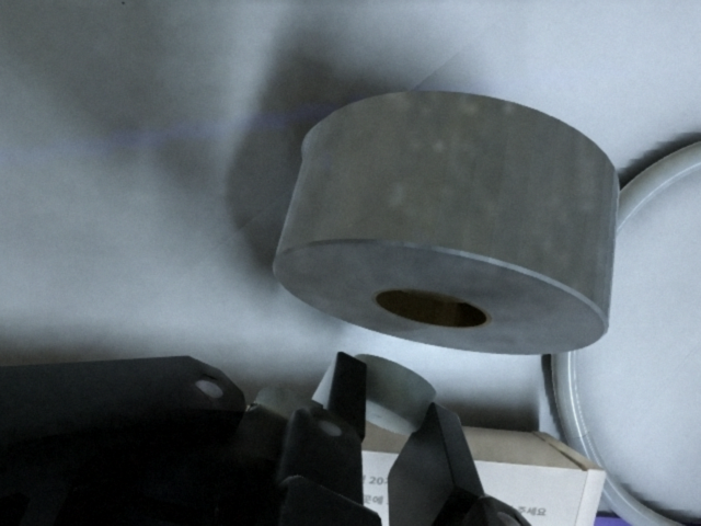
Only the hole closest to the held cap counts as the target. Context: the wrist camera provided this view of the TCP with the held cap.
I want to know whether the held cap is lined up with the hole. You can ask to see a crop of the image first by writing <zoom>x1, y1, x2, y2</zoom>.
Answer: <zoom>320, 230, 560, 470</zoom>
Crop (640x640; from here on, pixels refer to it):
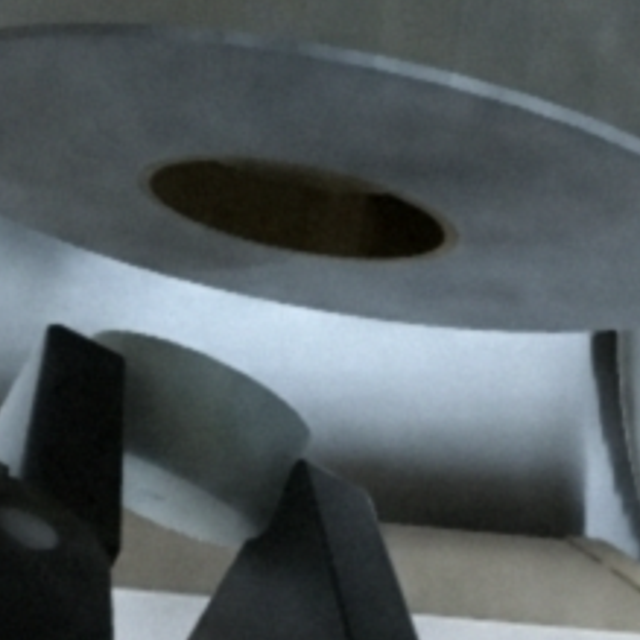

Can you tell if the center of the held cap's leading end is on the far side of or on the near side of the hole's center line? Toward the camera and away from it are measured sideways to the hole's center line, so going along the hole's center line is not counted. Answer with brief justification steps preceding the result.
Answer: Leading end at (197, 392), hole at (294, 212)
Gap along the axis ≈ 13.8 mm
Pushed straight in, it lands at (226, 245)
Its miss has a component of 45.5 px to the far side
Scale that way ≈ 2.92 px/mm
Offset = 45.5 / 2.92 = 15.6 mm
Answer: far side

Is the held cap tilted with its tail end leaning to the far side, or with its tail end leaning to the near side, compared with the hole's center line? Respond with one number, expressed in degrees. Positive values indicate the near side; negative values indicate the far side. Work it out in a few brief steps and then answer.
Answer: If it were straight, the held cap would be seen about 81° from end-on
It's seen about 73° from end-on
Its tail end leans 81 - 73 = 8° to the near side, so its leading end points to the far side
Answer: 8

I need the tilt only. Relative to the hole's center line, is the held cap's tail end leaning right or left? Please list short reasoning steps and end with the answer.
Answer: Leading end at (197, 392)
10 mm back along its center line: (153, 493)
If it were straight, that would be at (175, 504)
The difference has a component of 22.9 px left
At about 11.47 px/mm, that's 22.9 / 11.47 = 2.0 mm
Its tail end leans asin(2.0 / 10) = 12° that way, so its leading end points right
Answer: left

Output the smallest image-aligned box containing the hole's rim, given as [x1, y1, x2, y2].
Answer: [148, 160, 445, 258]

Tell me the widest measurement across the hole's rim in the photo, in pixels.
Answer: 301

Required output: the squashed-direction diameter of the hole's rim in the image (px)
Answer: 81

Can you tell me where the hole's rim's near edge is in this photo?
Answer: (305, 169)

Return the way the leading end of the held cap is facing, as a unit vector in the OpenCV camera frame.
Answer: [0.42, -0.80, 0.43]

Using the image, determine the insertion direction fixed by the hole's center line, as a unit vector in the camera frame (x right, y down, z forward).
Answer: [0.22, -0.92, 0.32]

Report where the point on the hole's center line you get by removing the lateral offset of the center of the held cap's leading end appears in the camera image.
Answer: (263, 376)

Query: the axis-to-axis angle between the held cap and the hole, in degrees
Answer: 15
